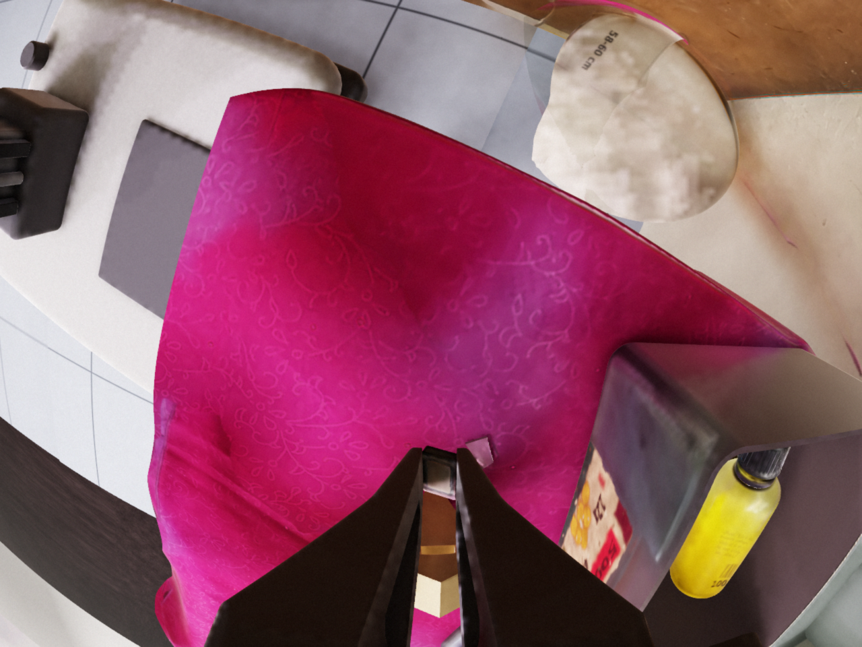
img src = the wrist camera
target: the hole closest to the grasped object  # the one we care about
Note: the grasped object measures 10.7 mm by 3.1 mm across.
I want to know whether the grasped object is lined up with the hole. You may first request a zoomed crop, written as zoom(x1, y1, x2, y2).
zoom(310, 420, 500, 610)
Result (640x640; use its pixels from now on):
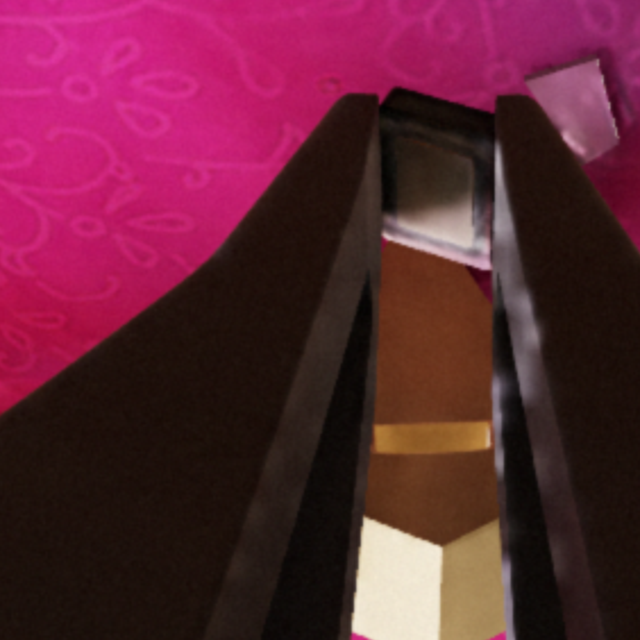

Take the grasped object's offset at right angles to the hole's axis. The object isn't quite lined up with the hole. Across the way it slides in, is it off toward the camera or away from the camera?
toward

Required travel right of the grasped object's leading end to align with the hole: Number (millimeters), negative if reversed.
0

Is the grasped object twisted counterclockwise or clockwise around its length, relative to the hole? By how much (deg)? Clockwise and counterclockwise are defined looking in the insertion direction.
Clockwise, 28 degrees

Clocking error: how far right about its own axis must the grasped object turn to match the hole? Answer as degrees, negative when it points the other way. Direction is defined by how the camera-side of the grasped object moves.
+28

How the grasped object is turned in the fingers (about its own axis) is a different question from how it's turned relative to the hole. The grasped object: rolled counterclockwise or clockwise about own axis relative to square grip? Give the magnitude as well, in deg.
Clockwise, 23 degrees

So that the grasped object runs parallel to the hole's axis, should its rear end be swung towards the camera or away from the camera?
Away

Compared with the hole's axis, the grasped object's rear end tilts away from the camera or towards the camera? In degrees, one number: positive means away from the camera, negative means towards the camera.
-4
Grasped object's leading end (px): (442, 245)
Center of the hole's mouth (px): (432, 437)
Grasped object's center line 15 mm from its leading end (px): (442, 118)
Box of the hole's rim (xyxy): [375, 421, 490, 452]
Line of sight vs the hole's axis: 40 degrees
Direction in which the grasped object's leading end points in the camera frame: [0.01, 0.92, 0.39]
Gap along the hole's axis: 29 mm
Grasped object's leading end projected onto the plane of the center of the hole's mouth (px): (437, 451)
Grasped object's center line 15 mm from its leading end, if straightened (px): (444, 110)
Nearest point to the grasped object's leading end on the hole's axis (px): (436, 232)
